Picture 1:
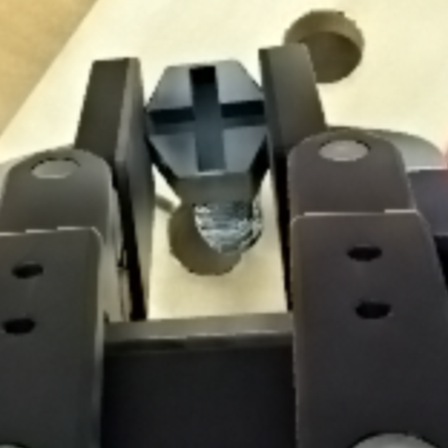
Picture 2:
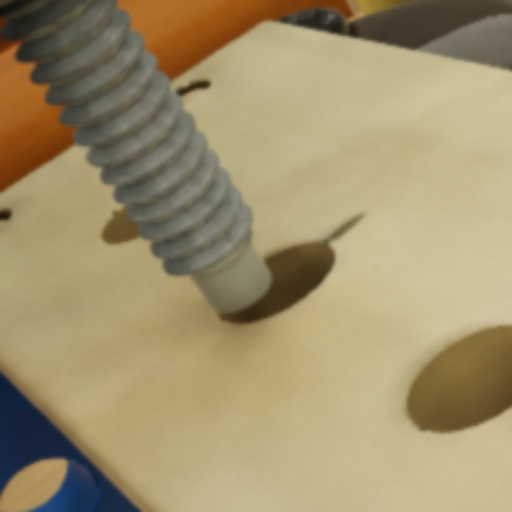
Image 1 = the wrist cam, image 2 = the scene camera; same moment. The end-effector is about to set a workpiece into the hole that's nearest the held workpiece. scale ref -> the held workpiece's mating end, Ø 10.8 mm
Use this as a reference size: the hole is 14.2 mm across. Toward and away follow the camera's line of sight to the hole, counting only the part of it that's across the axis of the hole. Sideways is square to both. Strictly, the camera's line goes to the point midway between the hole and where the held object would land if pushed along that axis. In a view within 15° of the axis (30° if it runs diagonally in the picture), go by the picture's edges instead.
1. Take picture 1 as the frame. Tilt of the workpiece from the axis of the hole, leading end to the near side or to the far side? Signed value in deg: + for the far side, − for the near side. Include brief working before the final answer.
If it were straight, the workpiece would be seen about 15° from end-on
It's seen about 18° from end-on
Its upper end leans 18 - 15 = 3° to the far side, so its leading end points to the near side
Final answer: -3

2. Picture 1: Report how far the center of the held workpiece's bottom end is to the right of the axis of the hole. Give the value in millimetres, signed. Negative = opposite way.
3.7

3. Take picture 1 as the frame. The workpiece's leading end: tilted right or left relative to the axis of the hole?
left

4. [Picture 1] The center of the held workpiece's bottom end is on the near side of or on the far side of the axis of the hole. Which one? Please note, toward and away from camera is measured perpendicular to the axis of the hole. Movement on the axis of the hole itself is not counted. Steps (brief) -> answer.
Picture 1: leading end at (233, 235), hole at (208, 232)
Picture 2: leading end at (243, 293), hole at (277, 280)
Let g be the gap along the axis, d the offset away from picture 1's camera, and s the offset to the right in picture 1
s ≈ 3.7 mm
In picture 1 it looks -2.2 mm out along the axis: 0.28 g + 0.96 d - 0.03 s = -2.2
In picture 2 it looks 0.7 mm out along the axis: 0.9 g - 0.14 d - 0.41 s = 0.7
Solving: g = 2.0 mm, d = -2.8 mm
Final answer: near side
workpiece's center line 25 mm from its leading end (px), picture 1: (222, 184)
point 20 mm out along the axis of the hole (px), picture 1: (192, 201)
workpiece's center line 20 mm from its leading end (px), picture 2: (147, 149)
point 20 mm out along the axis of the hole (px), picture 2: (181, 136)
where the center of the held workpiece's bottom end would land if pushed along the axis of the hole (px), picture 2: (252, 307)
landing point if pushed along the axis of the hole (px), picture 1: (234, 238)

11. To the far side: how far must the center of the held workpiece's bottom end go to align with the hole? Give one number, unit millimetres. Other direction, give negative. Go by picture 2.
2.6

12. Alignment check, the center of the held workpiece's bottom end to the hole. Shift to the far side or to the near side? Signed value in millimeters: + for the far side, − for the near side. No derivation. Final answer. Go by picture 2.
2.6
